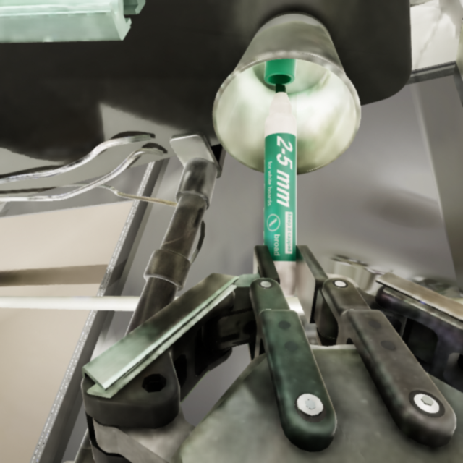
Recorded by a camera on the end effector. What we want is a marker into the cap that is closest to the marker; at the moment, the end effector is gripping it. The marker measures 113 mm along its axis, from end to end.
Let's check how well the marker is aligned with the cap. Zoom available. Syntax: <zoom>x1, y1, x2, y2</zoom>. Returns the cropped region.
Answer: <zoom>220, 40, 320, 140</zoom>
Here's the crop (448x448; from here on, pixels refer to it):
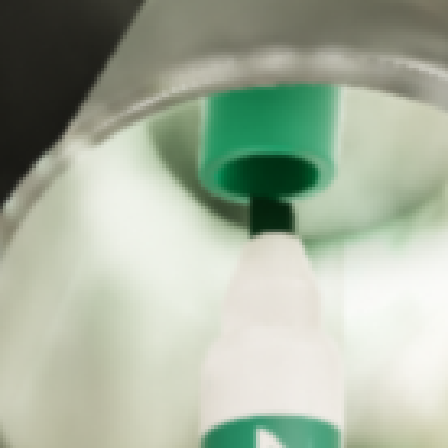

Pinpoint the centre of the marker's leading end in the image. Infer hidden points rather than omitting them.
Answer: (267, 196)

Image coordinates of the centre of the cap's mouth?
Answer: (267, 177)

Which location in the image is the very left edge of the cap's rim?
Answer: (214, 177)

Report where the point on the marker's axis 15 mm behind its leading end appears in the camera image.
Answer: (266, 315)

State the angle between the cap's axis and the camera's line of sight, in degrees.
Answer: 66

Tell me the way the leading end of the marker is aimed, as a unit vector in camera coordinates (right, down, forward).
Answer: [0.02, -1.00, 0.09]

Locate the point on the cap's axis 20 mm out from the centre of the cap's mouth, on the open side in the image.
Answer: (259, 344)

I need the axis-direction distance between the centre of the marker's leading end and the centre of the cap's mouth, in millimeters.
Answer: 1.5

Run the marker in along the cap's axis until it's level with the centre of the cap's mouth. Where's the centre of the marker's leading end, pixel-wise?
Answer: (268, 184)

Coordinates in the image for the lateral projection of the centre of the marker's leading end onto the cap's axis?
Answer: (266, 189)

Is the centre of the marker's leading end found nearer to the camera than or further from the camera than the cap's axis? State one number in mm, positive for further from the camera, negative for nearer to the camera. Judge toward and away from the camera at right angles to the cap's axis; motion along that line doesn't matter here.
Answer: 2.0

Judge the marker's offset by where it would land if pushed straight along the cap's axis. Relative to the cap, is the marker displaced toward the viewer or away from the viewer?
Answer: Away from the viewer

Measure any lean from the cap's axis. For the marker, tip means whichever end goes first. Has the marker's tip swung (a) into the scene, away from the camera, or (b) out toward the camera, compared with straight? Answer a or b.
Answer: a
